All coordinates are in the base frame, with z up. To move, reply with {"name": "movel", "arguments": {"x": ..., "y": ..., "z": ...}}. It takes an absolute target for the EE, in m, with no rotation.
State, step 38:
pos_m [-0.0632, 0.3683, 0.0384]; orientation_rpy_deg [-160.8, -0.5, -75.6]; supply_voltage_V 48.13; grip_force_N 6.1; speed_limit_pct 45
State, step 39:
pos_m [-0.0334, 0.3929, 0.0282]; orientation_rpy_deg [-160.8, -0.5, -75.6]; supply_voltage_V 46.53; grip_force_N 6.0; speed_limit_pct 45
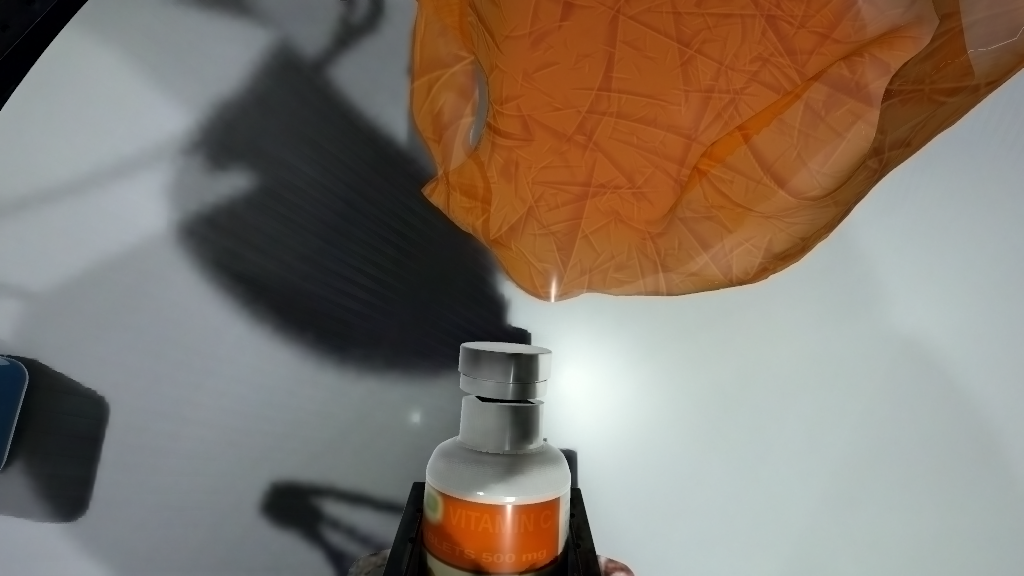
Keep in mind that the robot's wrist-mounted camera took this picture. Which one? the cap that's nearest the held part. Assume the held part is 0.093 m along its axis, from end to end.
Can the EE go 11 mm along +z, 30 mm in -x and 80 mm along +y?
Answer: {"name": "movel", "arguments": {"x": -0.0634, "y": 0.4729, "z": 0.0392}}
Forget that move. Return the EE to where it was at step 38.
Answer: {"name": "movel", "arguments": {"x": -0.0632, "y": 0.3683, "z": 0.0384}}
